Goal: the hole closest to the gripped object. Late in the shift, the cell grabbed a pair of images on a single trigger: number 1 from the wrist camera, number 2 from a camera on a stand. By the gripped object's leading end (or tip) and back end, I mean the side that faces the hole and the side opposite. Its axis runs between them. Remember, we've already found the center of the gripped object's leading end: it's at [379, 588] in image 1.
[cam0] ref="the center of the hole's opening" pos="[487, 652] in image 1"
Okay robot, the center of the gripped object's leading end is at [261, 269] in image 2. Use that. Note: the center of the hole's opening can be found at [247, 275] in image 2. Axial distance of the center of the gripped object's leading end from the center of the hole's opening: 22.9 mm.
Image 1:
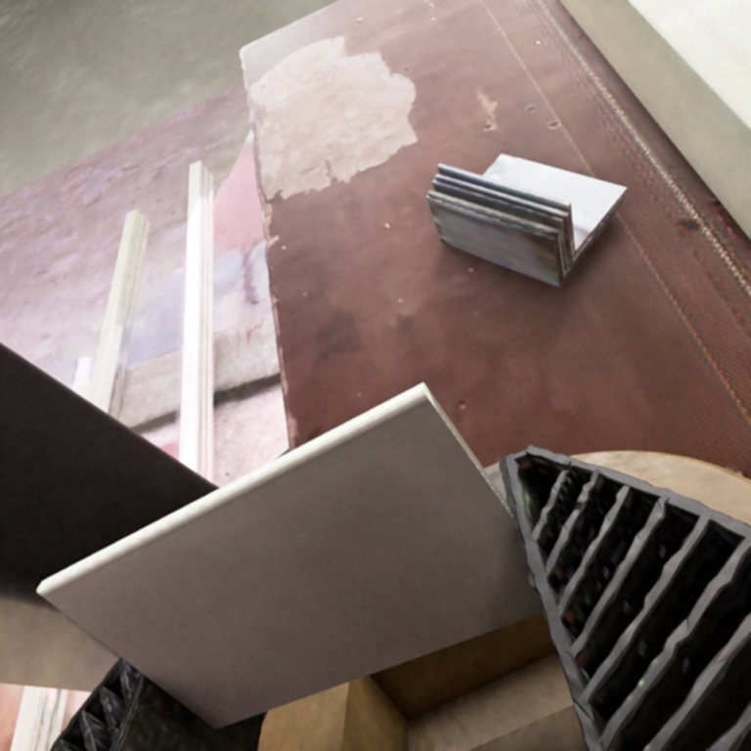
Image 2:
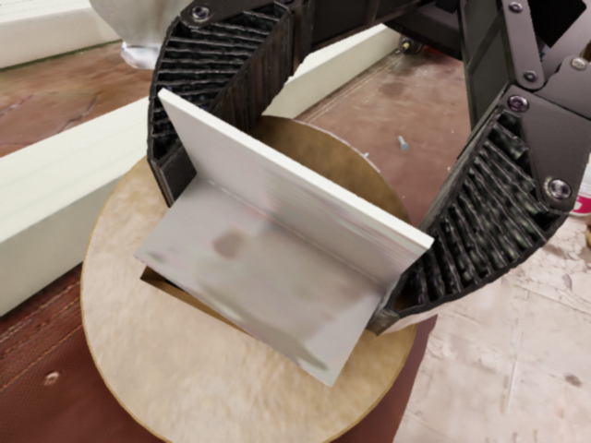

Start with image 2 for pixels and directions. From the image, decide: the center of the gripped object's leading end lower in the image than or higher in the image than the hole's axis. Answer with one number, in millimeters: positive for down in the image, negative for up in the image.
0.0

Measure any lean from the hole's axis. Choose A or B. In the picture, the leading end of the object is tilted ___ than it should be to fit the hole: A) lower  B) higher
A

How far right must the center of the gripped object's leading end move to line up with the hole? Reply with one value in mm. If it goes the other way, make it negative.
-7.6

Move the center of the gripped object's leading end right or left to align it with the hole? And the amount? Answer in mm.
Left, 7.6 mm

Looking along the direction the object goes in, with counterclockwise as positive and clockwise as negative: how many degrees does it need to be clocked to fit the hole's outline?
6°
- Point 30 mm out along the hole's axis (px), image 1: [390, 524]
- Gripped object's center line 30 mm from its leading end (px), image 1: [262, 459]
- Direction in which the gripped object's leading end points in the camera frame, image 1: [0.54, 0.74, 0.40]
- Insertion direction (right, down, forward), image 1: [0.56, 0.79, 0.24]
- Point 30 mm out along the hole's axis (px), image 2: [225, 267]
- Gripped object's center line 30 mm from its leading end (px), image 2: [247, 231]
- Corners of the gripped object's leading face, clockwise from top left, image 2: [203, 171], [389, 281], [330, 387], [135, 257]
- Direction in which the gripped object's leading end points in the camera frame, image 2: [0.00, 0.34, 0.94]
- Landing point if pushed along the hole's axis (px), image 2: [271, 275]
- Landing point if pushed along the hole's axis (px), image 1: [455, 684]

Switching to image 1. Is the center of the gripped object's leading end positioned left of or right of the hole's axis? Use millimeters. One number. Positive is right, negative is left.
-7.5

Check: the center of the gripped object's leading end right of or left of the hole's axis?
Left
